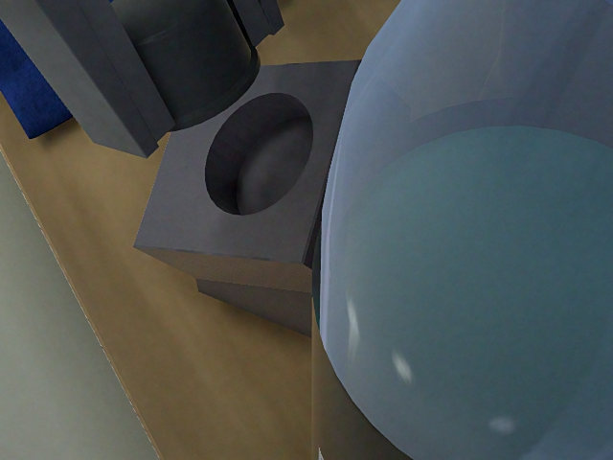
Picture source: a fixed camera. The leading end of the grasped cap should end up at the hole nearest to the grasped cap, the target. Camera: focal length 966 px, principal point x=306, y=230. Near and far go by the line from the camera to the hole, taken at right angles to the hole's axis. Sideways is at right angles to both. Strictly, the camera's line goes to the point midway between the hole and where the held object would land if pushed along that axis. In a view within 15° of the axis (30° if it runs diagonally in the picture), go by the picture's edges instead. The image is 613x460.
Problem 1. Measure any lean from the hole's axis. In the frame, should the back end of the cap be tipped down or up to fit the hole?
down

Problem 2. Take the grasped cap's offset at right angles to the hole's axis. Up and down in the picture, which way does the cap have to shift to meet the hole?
Down
